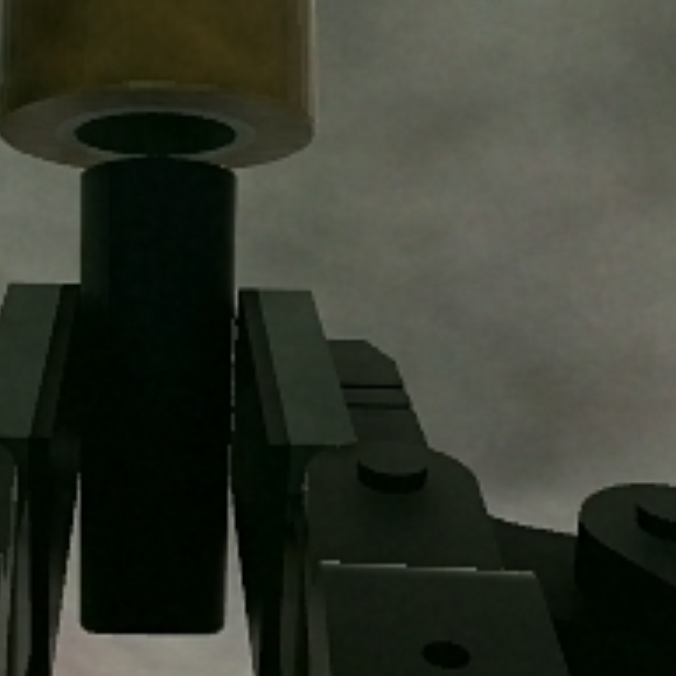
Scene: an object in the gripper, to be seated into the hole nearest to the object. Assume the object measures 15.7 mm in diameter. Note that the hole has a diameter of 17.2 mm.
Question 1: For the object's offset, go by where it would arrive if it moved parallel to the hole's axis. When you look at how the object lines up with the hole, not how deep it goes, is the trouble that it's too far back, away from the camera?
No
